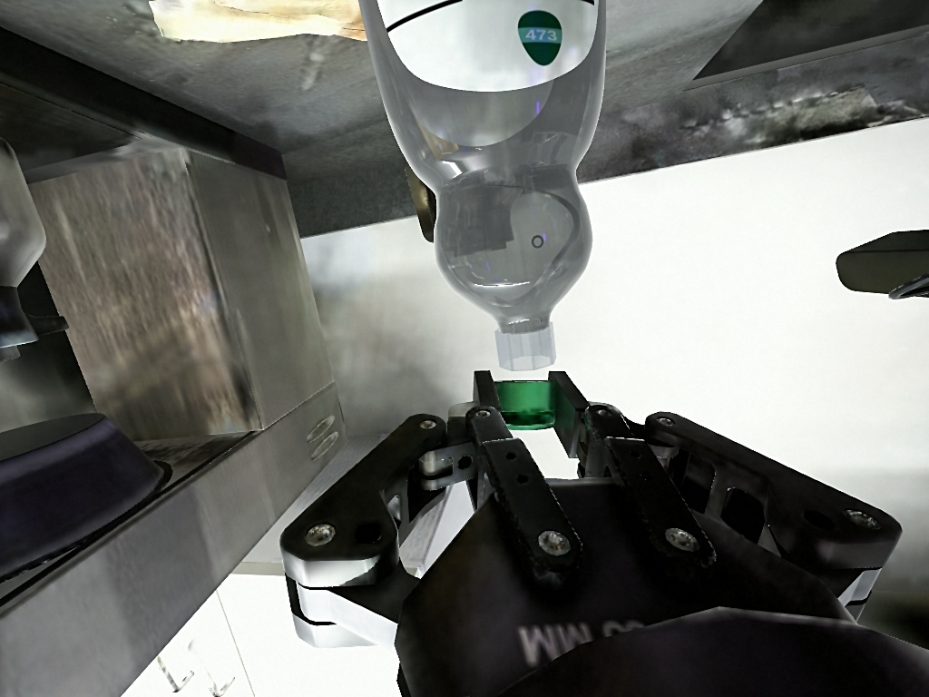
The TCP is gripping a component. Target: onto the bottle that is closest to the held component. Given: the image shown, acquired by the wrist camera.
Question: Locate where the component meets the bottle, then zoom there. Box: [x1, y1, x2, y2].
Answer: [470, 320, 600, 450]
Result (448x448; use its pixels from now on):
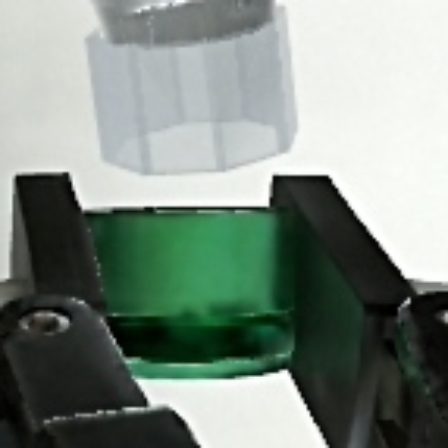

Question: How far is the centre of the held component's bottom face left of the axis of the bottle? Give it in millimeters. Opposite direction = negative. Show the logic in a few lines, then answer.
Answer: Leading end at [173, 208], bottle at [200, 145]
Gap along the axis ≈ 8.1 mm
Pushed straight on, it lands at [166, 148]
Its miss has a component of 34.4 px left
Scale that way ≈ 7.92 px/mm
Offset = 34.4 / 7.92 = 4.3 mm
=> 4.3

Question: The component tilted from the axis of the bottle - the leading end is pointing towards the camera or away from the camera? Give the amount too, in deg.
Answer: Away, 18°

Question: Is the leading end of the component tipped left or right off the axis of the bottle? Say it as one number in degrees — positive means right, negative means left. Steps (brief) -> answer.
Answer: Leading end at [173, 208]
10 mm back along its center line: [175, 286]
If it were straight, that would be at [182, 280]
The difference has a component of 7.6 px left
At about 7.76 px/mm, that's 7.6 / 7.76 = 1.0 mm
Its back end leans asin(1.0 / 10) = 6° that way, so its leading end points right
=> 6

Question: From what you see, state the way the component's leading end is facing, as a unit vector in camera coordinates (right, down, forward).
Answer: [-0.01, -1.00, 0.07]
